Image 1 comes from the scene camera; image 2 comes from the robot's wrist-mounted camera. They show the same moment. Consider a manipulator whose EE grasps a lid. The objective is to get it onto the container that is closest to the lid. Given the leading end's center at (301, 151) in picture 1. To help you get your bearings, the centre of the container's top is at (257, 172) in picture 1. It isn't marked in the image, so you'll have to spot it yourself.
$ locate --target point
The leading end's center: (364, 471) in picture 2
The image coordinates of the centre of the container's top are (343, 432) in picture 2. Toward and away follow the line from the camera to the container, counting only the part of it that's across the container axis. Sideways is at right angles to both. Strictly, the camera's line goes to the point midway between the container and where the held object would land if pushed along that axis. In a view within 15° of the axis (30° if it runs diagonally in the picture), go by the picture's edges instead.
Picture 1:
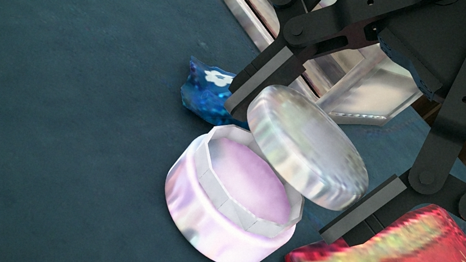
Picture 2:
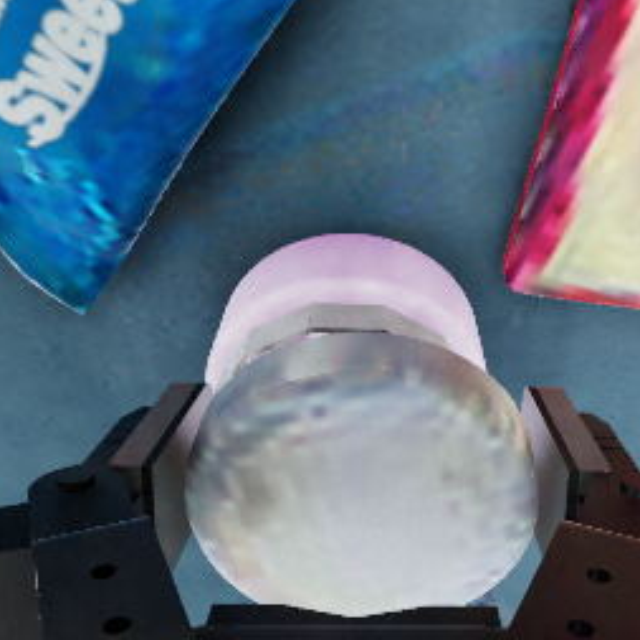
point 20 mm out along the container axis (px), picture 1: (287, 143)
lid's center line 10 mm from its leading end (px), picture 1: (318, 135)
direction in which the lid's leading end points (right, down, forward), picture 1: [-0.61, 0.64, 0.46]
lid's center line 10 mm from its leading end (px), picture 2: (362, 514)
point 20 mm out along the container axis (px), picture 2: (339, 510)
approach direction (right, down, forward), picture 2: [-0.02, -0.54, 0.84]
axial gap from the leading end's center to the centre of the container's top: 19 mm
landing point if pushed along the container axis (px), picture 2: (366, 400)
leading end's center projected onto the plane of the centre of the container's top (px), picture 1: (273, 176)
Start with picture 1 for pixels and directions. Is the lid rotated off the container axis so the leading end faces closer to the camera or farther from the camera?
closer
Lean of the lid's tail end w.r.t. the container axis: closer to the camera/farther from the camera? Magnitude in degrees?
farther, 3 deg
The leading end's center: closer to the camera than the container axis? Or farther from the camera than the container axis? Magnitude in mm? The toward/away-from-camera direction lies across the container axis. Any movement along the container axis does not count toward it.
farther, 7 mm
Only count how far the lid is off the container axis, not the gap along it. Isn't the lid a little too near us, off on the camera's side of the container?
No
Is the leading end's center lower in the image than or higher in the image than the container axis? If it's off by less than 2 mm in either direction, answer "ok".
lower
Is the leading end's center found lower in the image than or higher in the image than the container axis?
lower
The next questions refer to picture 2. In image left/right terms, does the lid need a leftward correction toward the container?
Yes
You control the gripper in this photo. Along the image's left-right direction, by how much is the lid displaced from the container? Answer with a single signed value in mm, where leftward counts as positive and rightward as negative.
-4 mm
